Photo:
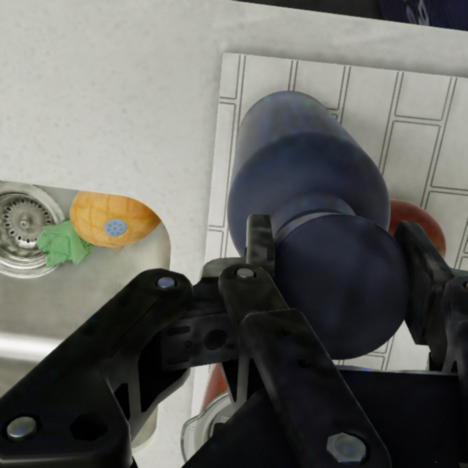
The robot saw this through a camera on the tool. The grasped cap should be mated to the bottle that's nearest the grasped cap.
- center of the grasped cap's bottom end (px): (323, 275)
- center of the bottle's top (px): (319, 256)
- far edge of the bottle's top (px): (331, 299)
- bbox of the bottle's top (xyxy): [269, 209, 370, 300]
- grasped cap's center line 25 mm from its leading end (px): (337, 286)
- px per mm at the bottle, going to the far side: 2.5
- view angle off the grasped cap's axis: 12 degrees
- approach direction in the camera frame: [0.03, -0.36, 0.93]

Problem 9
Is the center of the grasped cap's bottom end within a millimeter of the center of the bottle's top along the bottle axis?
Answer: no
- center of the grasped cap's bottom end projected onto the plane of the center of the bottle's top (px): (318, 256)
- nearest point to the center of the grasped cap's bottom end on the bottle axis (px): (324, 274)

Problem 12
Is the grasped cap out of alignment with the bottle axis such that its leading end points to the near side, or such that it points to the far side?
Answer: far side
